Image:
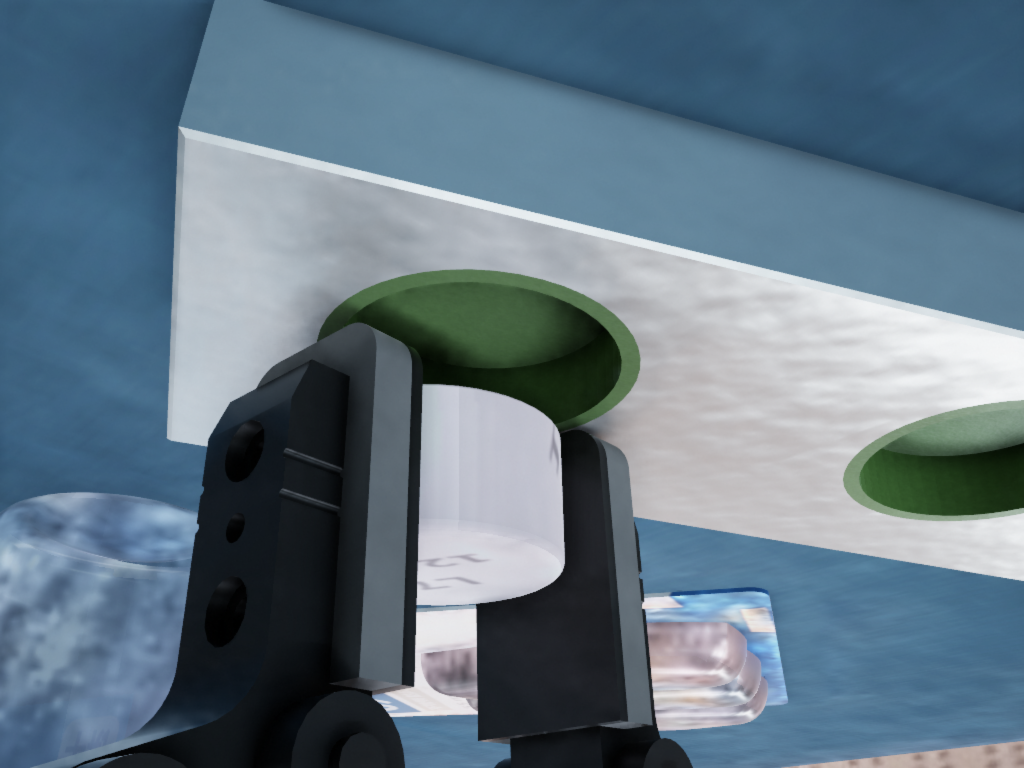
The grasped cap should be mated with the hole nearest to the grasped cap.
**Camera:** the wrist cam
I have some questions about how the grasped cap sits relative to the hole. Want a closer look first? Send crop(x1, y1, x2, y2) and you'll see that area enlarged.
crop(90, 160, 680, 750)
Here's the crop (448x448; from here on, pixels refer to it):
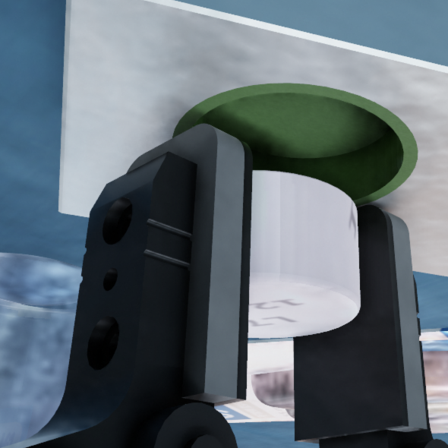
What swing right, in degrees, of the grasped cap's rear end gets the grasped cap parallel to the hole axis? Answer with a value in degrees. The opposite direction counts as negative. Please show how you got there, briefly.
Leading end at (261, 213)
10 mm back along its center line: (259, 270)
If it were straight, that would be at (256, 268)
The difference has a component of 2.8 px right
At about 6.24 px/mm, that's 2.8 / 6.24 = 0.4 mm
Its rear end leans asin(0.4 / 10) = 2° that way, so its leading end points left
=> -2
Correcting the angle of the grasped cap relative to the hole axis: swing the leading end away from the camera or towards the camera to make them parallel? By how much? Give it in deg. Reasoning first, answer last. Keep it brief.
Leading end at (261, 213)
10 mm back along its center line: (259, 270)
If it were straight, that would be at (256, 268)
The difference has a component of 1.3 px away from the camera
At about 2.41 px/mm, that's 1.3 / 2.41 = 0.5 mm
Its rear end leans asin(0.5 / 10) = 3° that way, so its leading end points towards the camera
=> Away, 3°
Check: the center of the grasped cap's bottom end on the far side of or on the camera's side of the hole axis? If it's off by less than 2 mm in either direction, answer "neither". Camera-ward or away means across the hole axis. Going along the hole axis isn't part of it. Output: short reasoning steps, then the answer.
Leading end at (261, 213), hole at (295, 157)
Gap along the axis ≈ 6.0 mm
Pushed straight in, it lands at (263, 182)
Its miss has a component of 27.2 px away from the camera
Scale that way ≈ 3.04 px/mm
Offset = 27.2 / 3.04 = 8.9 mm
=> Far side
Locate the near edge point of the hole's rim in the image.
(302, 93)
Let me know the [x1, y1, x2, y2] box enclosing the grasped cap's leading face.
[163, 169, 357, 248]
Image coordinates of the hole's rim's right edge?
(402, 165)
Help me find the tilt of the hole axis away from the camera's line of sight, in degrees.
59°
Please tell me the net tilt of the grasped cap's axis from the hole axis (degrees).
4°
